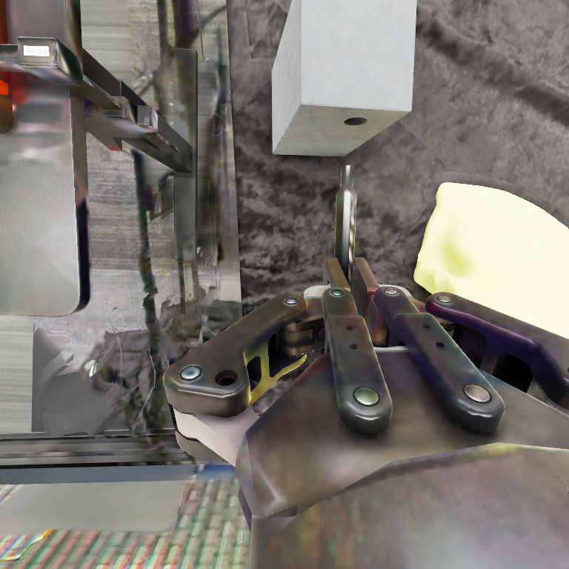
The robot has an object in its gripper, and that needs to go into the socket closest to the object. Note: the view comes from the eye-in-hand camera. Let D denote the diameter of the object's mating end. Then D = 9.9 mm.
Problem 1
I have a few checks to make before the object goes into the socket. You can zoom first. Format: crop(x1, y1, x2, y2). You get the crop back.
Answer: crop(260, 80, 420, 240)
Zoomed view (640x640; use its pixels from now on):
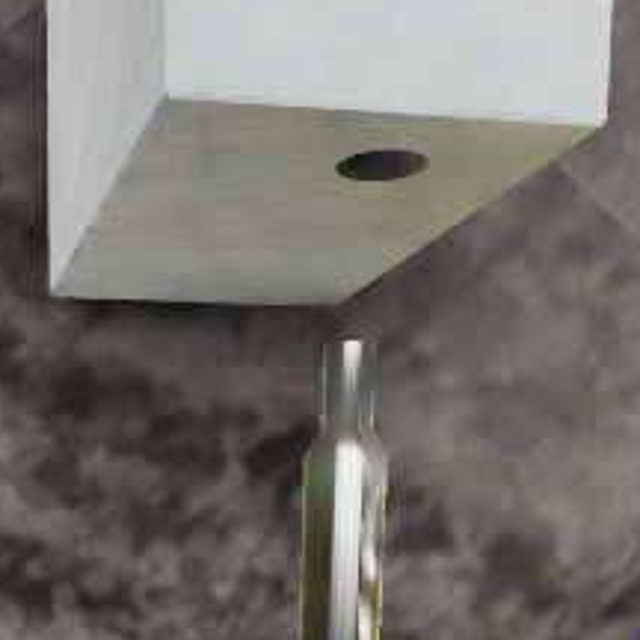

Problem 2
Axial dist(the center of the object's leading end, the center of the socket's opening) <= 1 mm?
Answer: No

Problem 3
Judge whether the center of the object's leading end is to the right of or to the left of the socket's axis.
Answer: Left

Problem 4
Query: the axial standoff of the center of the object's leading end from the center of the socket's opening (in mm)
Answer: 19.4 mm

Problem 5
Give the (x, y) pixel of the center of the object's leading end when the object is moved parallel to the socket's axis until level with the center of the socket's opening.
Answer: [353, 174]

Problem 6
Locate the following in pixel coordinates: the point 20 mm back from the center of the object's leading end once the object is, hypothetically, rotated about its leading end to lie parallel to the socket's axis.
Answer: [346, 513]

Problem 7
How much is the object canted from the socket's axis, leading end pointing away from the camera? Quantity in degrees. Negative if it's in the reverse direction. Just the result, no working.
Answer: -4

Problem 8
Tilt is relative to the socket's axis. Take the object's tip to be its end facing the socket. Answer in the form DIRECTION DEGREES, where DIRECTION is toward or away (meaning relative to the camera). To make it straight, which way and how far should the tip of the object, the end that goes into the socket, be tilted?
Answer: away 4

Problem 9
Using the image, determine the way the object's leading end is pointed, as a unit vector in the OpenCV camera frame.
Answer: [0.00, -0.98, -0.22]

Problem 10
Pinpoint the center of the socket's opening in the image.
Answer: [381, 166]

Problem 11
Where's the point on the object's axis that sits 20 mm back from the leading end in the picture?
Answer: [343, 513]

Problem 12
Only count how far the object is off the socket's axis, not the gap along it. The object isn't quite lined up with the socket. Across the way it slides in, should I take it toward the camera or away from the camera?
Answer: toward

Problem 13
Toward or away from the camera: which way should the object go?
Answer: Toward the camera

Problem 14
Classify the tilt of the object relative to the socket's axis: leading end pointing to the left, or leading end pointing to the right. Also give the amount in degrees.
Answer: Right, 1 deg

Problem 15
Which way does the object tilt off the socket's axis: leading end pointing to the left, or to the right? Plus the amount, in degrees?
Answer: Right, 1 deg

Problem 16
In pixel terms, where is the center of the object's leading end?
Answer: [350, 344]
